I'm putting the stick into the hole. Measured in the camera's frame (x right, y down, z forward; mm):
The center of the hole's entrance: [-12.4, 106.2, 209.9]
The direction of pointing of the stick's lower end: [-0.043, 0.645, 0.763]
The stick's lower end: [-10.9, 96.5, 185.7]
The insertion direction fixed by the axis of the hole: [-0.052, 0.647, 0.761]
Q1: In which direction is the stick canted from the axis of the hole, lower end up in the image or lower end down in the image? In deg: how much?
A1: 0°

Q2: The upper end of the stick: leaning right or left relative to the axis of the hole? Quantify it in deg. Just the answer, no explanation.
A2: left, 1°

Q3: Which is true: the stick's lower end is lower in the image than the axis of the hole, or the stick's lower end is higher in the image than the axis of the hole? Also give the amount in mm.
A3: lower, 8.3 mm
